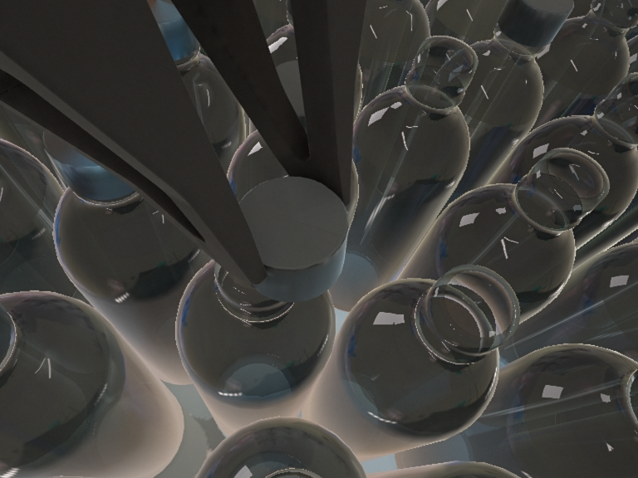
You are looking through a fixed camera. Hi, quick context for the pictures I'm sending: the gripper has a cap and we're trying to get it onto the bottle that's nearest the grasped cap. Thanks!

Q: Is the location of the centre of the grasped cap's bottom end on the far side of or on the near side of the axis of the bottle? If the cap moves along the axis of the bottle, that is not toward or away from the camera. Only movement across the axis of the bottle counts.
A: Near side
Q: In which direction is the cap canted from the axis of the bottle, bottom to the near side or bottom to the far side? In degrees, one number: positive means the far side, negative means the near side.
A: -4
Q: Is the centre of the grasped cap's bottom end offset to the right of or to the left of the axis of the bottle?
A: Right
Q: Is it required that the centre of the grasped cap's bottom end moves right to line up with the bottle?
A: No
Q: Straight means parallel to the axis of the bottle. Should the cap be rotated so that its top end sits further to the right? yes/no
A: yes
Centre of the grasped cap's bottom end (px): (292, 255)
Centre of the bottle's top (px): (258, 256)
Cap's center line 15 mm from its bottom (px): (290, 223)
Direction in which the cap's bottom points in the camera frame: [-0.02, 0.55, 0.84]
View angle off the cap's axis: 31°
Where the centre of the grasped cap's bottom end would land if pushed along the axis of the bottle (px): (291, 263)
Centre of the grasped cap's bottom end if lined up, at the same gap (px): (258, 248)
